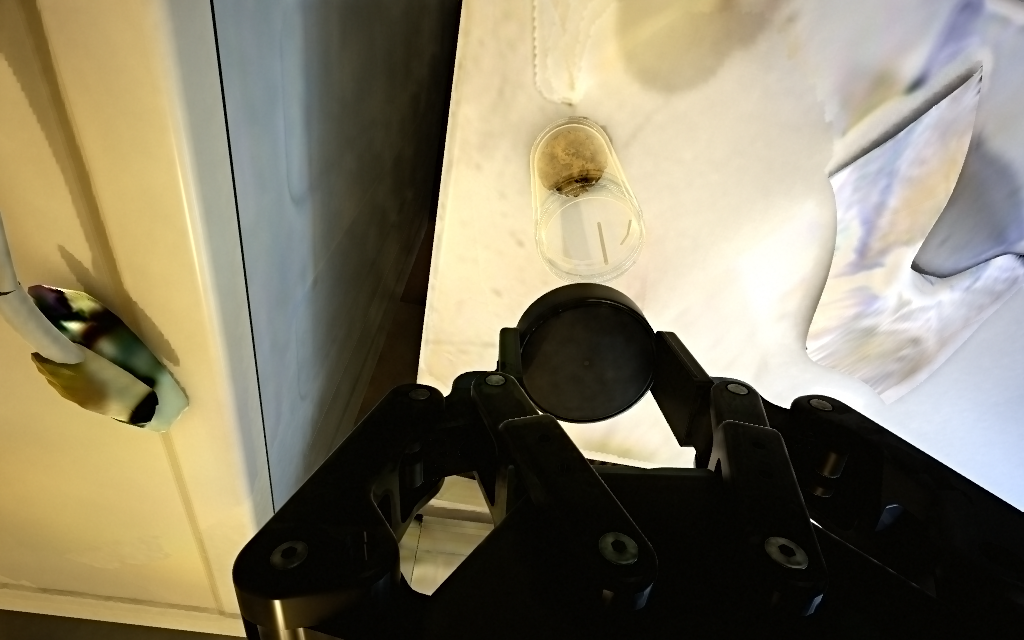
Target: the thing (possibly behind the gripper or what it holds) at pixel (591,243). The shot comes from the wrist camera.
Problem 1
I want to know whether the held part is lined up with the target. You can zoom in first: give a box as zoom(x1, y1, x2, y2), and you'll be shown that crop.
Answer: zoom(360, 180, 700, 520)
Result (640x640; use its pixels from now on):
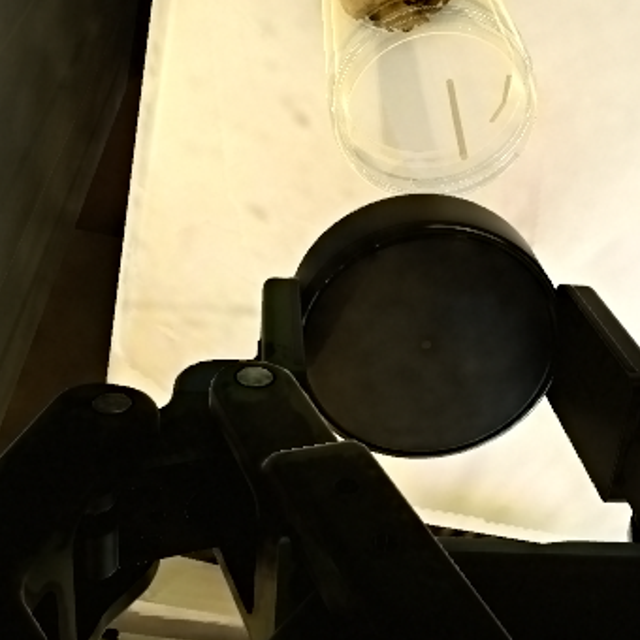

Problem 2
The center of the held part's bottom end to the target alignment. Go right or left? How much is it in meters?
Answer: right, 0.011 m

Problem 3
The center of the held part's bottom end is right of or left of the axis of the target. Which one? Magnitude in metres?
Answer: left, 0.011 m

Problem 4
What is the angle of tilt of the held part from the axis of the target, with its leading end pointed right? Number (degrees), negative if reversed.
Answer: -4.7

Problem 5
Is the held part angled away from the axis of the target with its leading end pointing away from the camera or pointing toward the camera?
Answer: away

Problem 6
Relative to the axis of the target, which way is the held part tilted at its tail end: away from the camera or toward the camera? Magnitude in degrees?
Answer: toward, 10.6°

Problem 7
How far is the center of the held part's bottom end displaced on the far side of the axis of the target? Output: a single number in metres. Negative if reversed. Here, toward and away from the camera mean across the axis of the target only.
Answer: +0.016

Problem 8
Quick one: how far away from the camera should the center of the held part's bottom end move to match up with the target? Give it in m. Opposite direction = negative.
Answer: -0.016

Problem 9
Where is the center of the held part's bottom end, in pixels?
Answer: [415, 312]

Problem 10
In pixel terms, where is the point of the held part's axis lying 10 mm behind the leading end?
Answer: [423, 338]

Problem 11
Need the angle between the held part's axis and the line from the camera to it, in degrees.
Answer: 30.1°

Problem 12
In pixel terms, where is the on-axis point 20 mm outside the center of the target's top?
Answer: [446, 166]

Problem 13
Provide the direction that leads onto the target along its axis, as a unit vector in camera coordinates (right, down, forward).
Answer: [0.03, -0.60, 0.80]

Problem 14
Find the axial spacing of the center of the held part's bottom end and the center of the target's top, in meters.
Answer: 0.044 m

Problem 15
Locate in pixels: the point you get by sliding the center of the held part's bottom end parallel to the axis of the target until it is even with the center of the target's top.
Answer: [399, 190]

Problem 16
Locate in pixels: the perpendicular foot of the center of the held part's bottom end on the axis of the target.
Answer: [461, 234]
